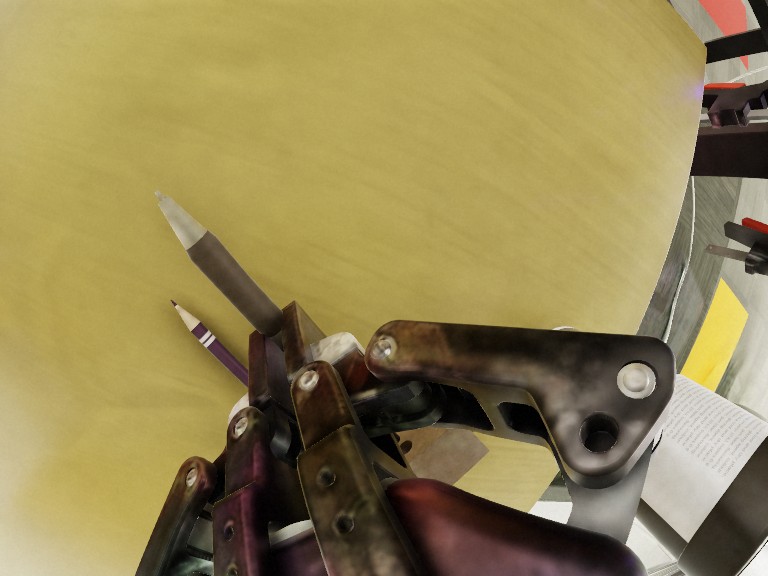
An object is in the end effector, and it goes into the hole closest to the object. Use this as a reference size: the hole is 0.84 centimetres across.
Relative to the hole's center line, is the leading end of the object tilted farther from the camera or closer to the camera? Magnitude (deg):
farther, 16°

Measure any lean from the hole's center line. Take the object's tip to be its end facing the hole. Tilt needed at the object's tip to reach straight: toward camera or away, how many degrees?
Toward, 16°

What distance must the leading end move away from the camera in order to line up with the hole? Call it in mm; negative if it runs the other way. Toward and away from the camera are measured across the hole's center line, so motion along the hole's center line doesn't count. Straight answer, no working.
-1.8

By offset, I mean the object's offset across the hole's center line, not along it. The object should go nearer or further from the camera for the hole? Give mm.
Nearer, 1.8 mm.
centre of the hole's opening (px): [405, 447]
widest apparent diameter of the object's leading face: 12 px
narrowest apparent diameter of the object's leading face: 9 px
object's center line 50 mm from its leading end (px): [334, 384]
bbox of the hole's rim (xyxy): [397, 440, 412, 455]
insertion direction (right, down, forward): [0.62, 0.73, 0.29]
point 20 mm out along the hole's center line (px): [378, 424]
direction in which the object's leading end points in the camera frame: [0.48, 0.69, 0.53]
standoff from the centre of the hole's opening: 6.0 mm
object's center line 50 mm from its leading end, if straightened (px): [321, 372]
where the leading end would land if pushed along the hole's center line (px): [402, 446]
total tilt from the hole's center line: 16°
